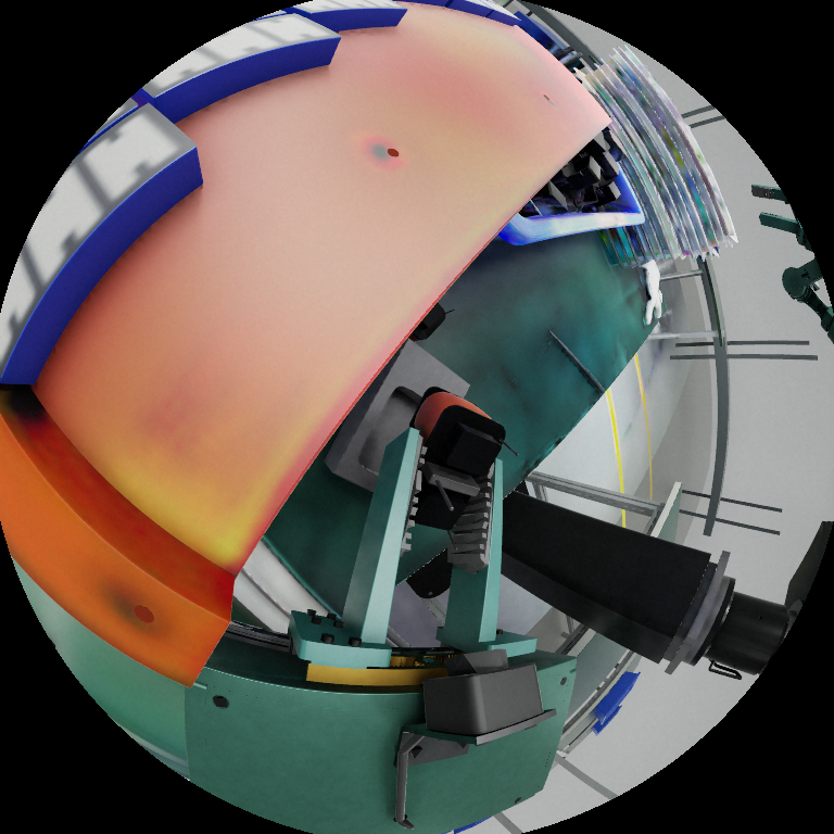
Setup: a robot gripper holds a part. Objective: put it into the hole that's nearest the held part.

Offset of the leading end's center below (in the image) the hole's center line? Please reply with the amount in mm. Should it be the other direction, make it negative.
0
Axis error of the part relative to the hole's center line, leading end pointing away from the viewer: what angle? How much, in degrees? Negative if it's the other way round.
9
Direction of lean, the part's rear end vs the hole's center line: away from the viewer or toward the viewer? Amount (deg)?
Toward, 9°
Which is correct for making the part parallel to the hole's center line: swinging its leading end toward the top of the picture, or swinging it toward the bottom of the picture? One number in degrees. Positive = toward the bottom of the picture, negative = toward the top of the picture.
19
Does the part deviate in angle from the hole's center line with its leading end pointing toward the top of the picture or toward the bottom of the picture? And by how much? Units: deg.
Up, 19°
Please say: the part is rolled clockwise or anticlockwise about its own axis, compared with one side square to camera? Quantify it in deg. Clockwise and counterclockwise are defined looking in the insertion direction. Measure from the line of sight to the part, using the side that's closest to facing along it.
Anticlockwise, 35°
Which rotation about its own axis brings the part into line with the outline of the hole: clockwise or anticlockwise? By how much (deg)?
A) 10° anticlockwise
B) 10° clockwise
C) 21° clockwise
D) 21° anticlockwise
B
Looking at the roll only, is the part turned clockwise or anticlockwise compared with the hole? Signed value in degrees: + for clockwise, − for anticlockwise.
-10
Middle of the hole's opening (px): (397, 434)
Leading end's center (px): (431, 443)
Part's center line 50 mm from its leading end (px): (468, 504)
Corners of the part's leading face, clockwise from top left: (429, 382), (481, 406), (432, 494), (381, 479)
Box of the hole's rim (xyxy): [358, 386, 433, 480]
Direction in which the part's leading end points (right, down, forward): [-0.21, -0.34, 0.92]
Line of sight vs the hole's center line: 24°
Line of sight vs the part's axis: 29°
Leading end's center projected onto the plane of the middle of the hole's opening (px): (397, 433)
